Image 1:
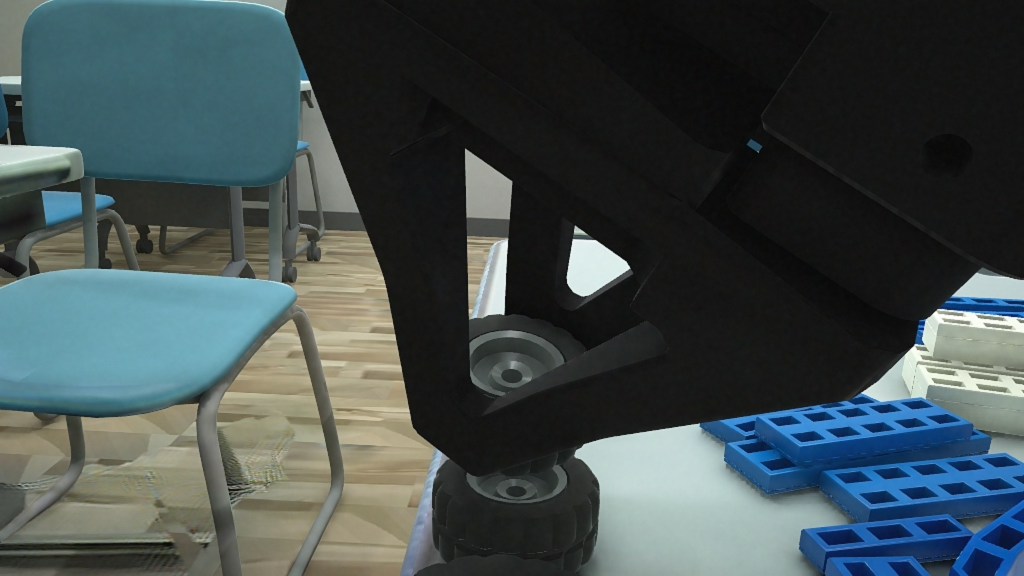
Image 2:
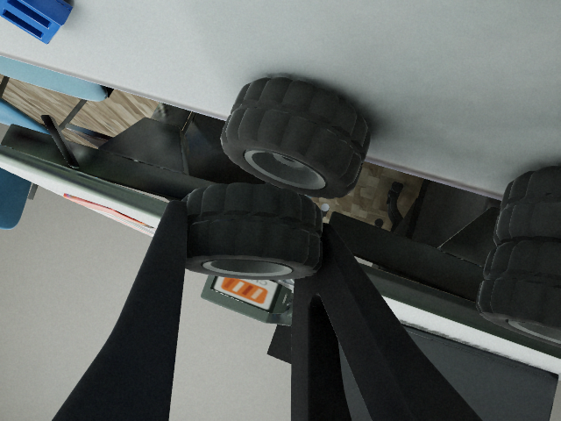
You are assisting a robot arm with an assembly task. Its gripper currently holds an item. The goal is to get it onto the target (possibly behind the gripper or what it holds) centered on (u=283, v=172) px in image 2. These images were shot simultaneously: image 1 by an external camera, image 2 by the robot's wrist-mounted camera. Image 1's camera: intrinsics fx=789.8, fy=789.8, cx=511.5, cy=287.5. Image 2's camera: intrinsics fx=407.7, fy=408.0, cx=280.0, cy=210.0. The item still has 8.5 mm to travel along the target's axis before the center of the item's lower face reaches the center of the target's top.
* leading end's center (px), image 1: [507, 419]
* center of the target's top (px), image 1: [517, 474]
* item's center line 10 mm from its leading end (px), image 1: [511, 378]
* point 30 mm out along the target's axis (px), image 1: [523, 316]
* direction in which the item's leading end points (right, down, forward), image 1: [-0.08, 0.82, 0.56]
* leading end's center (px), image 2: [252, 205]
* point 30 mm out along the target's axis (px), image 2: [231, 309]
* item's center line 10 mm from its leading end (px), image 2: [248, 251]
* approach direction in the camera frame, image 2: [0.35, -0.92, 0.20]
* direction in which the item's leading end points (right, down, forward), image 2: [0.05, -0.95, 0.31]
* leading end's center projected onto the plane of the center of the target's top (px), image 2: [266, 170]
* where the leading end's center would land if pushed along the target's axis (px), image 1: [505, 461]
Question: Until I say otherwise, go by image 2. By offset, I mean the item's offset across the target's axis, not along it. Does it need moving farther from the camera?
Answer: No.
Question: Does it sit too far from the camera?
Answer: Yes.
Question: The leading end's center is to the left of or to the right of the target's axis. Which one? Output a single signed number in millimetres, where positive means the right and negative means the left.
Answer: -4
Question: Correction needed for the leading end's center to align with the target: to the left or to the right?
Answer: right
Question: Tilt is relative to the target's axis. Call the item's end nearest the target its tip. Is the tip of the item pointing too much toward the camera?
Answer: No
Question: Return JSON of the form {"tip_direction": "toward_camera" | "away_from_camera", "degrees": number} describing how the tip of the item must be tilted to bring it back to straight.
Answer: {"tip_direction": "toward_camera", "degrees": 8}
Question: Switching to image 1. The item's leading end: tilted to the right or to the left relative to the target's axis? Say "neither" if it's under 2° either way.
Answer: left
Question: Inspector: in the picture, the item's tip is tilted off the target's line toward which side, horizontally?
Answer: Left
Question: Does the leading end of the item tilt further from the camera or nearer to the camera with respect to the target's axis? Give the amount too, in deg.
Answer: 18° further
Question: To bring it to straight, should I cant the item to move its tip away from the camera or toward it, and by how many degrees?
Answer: Tip toward the camera, 18°
